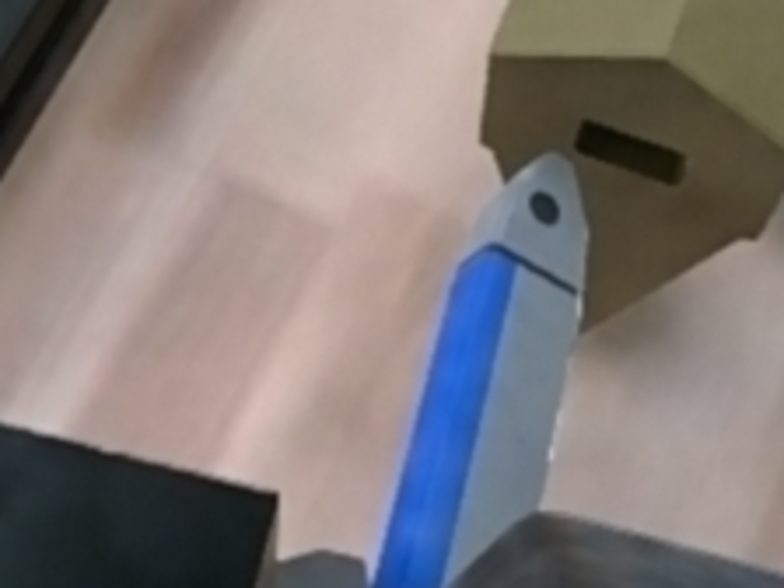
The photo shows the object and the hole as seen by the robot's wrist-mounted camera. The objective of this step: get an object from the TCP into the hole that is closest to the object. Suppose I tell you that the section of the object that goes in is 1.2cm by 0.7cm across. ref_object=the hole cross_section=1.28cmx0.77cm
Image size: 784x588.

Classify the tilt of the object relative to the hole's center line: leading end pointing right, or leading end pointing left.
left
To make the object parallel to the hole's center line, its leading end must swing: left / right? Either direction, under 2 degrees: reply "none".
right
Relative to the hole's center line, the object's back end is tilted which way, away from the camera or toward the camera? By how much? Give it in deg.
12 degrees toward
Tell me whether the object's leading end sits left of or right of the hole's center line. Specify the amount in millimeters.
8 mm left
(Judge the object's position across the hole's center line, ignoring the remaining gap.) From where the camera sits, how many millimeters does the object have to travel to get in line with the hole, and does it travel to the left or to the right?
8 mm, to the right
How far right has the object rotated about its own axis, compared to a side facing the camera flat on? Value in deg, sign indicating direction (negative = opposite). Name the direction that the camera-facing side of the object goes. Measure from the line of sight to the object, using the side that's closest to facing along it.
28
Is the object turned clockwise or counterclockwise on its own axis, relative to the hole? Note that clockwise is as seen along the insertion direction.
clockwise
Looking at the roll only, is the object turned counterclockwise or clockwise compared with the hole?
clockwise
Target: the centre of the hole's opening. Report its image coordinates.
(630, 153)
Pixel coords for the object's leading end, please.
(546, 167)
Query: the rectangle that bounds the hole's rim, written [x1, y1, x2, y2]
[571, 117, 692, 188]
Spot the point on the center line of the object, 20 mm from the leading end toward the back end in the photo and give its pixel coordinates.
(510, 321)
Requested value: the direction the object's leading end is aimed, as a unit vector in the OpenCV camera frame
[0.20, -0.85, 0.50]
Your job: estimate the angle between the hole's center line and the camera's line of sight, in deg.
61
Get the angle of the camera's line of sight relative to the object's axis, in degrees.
51
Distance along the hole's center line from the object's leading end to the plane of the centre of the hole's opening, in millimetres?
6 mm
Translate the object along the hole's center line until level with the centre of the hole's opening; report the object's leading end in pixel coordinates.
(563, 122)
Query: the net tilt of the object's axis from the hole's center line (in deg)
13
